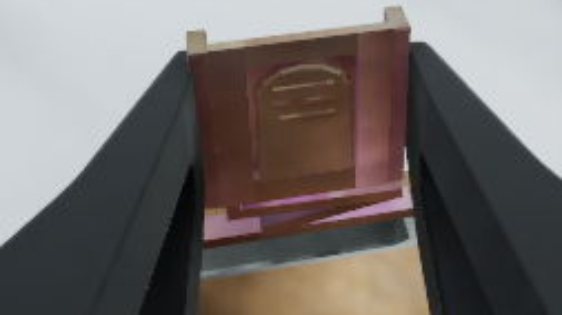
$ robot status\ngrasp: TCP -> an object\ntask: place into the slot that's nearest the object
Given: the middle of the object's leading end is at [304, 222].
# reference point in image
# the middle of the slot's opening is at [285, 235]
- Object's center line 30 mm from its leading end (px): [299, 65]
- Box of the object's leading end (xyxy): [194, 194, 414, 251]
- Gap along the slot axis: 3.2 mm
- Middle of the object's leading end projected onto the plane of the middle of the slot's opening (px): [305, 236]
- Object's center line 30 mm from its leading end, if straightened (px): [298, 65]

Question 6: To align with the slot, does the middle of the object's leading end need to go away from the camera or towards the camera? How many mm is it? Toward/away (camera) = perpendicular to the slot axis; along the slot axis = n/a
Away, 0.3 mm

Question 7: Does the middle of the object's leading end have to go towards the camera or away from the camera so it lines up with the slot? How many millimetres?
Away, 0.3 mm

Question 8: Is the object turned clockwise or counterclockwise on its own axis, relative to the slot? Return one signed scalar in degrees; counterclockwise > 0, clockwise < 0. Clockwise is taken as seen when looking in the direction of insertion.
0

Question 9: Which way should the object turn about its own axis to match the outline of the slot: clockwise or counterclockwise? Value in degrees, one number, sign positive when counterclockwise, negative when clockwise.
0

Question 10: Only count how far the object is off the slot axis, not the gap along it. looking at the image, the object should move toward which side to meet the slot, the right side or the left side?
the left side

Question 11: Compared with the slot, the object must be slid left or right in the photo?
Left

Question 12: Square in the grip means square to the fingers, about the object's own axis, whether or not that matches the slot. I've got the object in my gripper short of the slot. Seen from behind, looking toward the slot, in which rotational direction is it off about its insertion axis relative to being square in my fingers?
Counter-clockwise

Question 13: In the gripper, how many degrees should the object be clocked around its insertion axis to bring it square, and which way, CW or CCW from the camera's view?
8° CW
